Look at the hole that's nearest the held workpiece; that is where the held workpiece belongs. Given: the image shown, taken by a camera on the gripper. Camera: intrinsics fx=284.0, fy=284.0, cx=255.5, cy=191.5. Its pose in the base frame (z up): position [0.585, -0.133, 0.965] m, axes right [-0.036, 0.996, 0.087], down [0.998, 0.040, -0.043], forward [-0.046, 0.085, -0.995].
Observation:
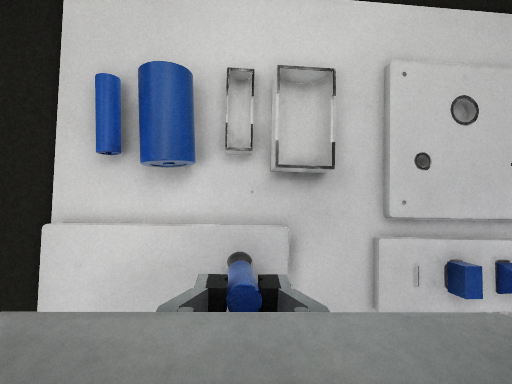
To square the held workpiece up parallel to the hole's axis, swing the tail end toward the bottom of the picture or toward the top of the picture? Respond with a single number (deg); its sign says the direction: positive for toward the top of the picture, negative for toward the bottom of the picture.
1
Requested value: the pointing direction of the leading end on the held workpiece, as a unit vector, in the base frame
[-0.01, 0.00, -1.00]
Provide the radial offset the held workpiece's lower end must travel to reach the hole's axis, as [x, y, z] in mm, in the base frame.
[-4.0, -0.7, 0.0]
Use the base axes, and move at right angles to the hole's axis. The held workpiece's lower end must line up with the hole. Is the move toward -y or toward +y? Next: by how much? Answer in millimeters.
-y, 0.7 mm
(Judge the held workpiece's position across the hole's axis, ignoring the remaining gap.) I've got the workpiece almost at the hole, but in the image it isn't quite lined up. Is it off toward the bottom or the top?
bottom
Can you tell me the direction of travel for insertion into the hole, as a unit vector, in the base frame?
[0.00, 0.00, -1.00]
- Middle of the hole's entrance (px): (239,265)
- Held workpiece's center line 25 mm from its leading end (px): (241,284)
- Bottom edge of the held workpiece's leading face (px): (240,285)
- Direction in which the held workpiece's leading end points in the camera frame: [-0.09, 0.03, 1.00]
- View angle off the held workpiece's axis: 14°
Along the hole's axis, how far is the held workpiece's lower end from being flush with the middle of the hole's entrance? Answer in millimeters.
Hard to tell from nearly end-on: roughly 0 to 19 mm. A look from the side would settle it.
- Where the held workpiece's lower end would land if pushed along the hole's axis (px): (240,271)
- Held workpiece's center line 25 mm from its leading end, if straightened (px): (242,284)
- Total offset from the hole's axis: 4.0 mm
